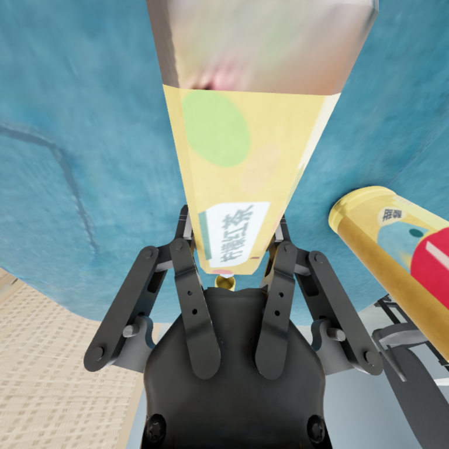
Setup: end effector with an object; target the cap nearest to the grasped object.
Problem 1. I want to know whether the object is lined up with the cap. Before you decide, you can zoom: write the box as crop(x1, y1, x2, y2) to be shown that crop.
crop(170, 210, 270, 310)
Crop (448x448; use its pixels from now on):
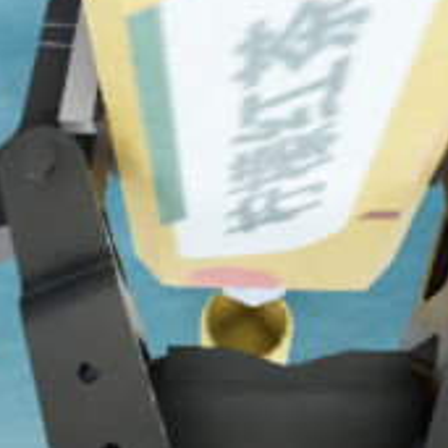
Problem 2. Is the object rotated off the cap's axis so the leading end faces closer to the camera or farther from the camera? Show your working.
If it were straight, the object would be seen about 34° from end-on
It's seen about 24° from end-on
Its tail end leans 34 - 24 = 10° closer to the camera, so its leading end points farther from the camera
Answer: farther
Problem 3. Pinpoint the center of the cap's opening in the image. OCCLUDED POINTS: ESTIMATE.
(246, 320)
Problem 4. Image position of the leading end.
(253, 266)
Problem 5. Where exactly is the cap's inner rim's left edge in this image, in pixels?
(206, 315)
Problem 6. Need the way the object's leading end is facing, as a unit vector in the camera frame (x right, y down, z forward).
[-0.03, 0.65, 0.76]
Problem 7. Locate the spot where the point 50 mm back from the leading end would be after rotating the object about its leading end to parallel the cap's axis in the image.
(264, 150)
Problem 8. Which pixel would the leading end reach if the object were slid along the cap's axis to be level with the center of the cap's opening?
(249, 310)
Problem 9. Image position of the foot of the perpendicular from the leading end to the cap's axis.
(250, 276)
